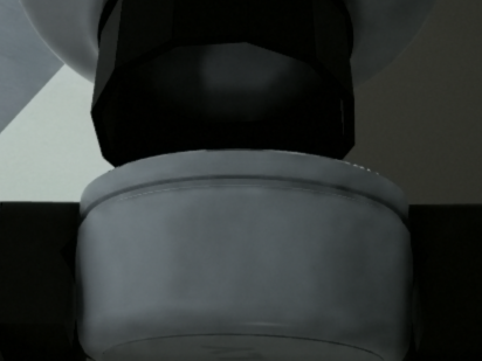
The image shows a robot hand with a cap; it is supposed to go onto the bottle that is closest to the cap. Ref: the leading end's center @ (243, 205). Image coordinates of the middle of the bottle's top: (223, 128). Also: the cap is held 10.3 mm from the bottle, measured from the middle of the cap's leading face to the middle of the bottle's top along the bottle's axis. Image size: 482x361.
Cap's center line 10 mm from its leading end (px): (242, 286)
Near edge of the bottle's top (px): (222, 32)
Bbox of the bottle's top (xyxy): [93, 35, 354, 207]
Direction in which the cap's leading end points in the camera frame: [0.03, -0.88, 0.47]
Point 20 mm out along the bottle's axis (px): (221, 260)
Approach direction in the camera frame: [0.04, -0.69, 0.73]
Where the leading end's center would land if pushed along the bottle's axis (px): (242, 142)
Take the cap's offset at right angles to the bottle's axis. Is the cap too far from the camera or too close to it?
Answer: Too far from the camera, by 2.7 mm.
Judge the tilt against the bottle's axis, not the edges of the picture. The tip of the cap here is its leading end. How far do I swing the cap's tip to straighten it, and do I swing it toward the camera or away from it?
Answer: 19°, away from the camera
